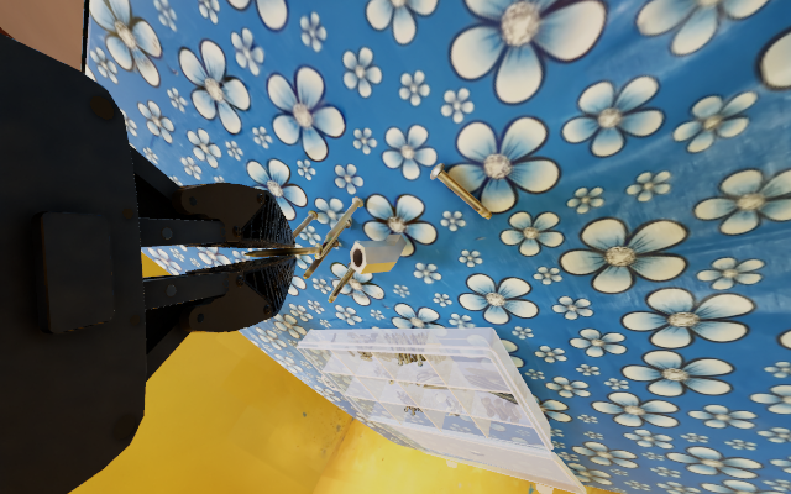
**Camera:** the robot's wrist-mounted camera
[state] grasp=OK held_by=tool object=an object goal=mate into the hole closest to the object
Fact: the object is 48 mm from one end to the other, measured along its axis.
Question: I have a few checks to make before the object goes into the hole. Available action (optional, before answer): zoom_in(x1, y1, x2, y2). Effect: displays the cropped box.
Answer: zoom_in(240, 180, 380, 320)
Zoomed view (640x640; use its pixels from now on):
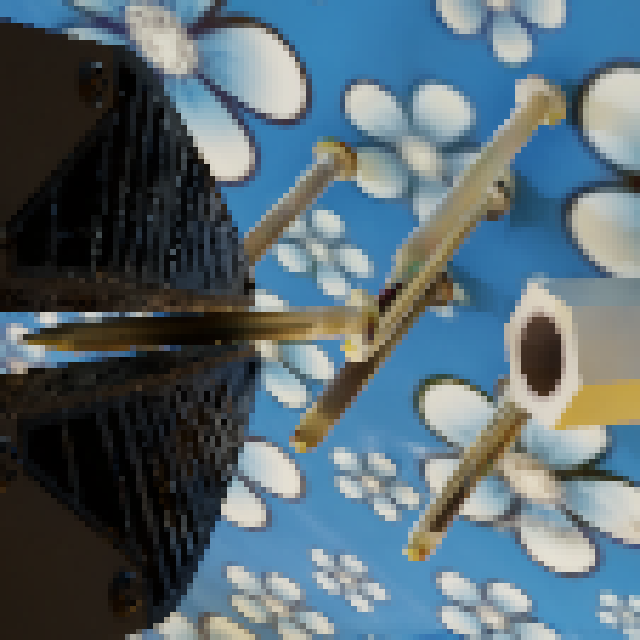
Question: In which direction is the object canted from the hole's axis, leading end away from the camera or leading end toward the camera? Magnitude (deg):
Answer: Toward, 4 deg
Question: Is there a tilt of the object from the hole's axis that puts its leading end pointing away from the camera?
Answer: No
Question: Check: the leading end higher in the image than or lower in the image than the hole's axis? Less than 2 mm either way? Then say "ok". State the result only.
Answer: Higher
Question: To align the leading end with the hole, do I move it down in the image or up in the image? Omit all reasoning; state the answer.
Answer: Down
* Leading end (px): (375, 318)
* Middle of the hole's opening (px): (541, 355)
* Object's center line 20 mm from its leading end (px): (238, 326)
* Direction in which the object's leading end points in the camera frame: [0.83, -0.05, 0.56]
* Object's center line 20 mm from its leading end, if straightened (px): (241, 324)
